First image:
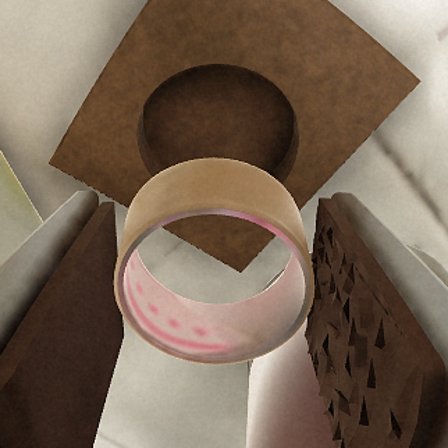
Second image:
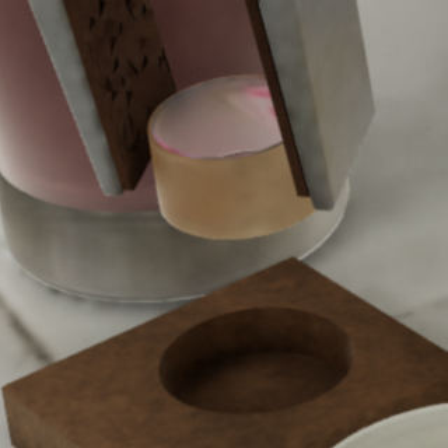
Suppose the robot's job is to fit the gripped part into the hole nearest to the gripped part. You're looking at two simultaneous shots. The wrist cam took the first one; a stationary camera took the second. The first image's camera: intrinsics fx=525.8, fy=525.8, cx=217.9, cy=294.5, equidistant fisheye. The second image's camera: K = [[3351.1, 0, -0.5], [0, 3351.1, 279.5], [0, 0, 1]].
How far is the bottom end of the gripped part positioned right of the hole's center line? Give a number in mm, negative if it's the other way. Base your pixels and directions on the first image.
-0.1

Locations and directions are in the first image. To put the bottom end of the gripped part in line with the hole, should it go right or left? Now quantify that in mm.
0.1 mm right

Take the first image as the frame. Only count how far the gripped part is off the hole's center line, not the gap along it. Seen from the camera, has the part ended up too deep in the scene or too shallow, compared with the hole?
Too deep

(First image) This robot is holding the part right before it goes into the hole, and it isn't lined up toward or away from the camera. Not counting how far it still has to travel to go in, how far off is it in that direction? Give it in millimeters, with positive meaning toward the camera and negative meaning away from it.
-4.3 mm

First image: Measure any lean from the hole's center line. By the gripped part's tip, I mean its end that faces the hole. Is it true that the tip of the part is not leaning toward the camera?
Yes

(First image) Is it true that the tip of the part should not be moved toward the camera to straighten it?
No

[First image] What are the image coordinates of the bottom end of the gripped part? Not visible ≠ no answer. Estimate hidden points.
(213, 241)

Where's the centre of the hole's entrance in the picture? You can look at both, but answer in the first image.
(217, 142)

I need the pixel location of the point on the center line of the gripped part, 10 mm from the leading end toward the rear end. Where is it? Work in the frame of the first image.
(213, 272)

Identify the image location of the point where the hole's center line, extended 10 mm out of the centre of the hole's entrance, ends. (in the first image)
(216, 161)

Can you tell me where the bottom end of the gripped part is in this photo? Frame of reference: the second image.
(246, 192)

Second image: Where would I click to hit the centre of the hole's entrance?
(257, 359)

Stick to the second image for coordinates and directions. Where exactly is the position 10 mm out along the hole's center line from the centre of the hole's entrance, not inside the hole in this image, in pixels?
(251, 313)

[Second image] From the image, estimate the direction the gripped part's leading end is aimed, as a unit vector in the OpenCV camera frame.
[0.18, 0.83, 0.53]

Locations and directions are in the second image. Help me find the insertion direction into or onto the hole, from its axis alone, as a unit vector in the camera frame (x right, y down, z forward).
[0.15, 0.86, 0.49]

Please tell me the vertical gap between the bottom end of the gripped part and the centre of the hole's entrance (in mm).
33.4

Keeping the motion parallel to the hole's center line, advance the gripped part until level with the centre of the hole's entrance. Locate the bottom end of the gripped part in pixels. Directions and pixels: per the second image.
(266, 347)

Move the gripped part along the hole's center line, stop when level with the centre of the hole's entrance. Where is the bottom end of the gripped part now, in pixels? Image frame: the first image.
(216, 159)

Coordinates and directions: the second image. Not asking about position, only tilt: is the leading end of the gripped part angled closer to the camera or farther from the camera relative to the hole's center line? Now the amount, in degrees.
3° farther
